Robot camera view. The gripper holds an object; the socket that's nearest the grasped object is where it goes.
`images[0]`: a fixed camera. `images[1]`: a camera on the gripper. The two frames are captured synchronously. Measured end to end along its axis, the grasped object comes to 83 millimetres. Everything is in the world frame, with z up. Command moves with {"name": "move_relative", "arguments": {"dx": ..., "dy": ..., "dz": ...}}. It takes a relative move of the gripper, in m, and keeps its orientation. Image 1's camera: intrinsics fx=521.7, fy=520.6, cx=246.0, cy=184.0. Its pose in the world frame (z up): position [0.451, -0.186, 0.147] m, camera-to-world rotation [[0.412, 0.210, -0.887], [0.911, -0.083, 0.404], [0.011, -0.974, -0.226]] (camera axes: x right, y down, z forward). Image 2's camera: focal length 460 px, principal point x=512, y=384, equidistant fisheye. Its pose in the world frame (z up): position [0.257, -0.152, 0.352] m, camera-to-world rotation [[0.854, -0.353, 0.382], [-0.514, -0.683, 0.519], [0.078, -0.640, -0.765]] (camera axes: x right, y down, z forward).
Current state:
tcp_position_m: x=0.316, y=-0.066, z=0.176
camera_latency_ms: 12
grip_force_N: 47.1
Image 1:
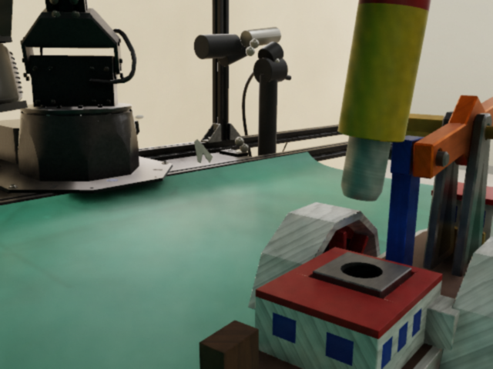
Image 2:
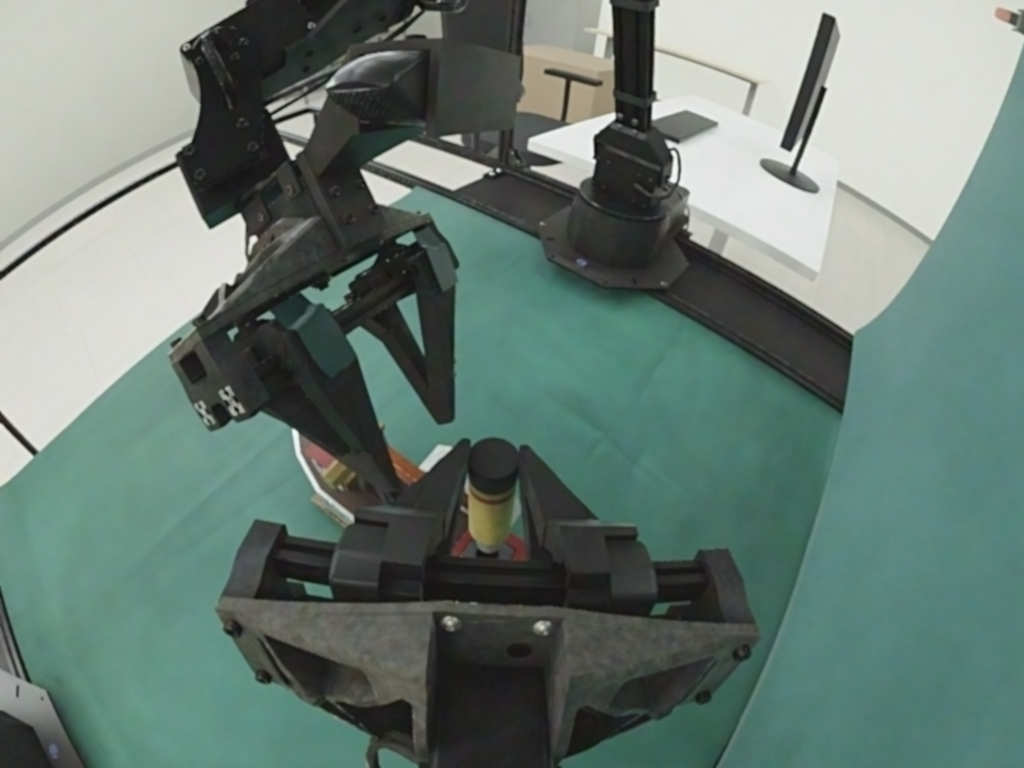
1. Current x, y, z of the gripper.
x=0.316, y=-0.066, z=0.176
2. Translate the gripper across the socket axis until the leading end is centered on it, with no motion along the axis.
{"name": "move_relative", "arguments": {"dx": 0.001, "dy": 0.002, "dz": 0.000}}
